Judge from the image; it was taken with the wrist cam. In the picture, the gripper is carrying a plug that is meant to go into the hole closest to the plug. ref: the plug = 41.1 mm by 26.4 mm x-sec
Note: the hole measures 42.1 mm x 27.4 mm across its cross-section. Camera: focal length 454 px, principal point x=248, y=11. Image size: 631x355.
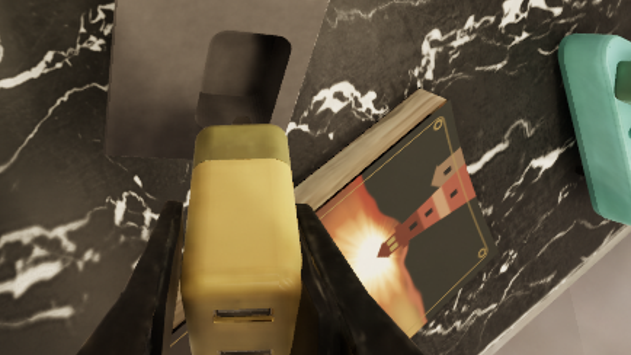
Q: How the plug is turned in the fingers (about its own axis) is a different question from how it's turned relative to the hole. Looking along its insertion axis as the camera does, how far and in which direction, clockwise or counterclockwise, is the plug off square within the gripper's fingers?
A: It's 6° counterclockwise off square in the fingers.
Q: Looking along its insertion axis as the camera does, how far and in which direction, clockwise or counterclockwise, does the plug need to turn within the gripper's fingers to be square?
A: It needs to turn 6° clockwise in the fingers.
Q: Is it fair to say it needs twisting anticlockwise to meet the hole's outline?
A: No
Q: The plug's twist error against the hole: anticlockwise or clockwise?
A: The twist error is anticlockwise.
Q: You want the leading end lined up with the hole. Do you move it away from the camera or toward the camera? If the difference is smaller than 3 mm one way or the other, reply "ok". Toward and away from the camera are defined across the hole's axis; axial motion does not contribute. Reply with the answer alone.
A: Toward
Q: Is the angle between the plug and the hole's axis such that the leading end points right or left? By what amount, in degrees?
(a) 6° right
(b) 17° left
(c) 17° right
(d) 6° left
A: a
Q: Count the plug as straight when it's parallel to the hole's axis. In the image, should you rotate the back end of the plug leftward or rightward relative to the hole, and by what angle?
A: Rightward, 6°
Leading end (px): x=242, y=131
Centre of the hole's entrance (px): x=241, y=84
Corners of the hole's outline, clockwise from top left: x=212, y=28, x=295, y=37, x=266, y=132, x=192, y=128
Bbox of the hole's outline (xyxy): [192, 28, 295, 132]
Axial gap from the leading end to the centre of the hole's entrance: 8.4 mm
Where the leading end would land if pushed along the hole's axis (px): x=239, y=114
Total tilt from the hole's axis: 6°
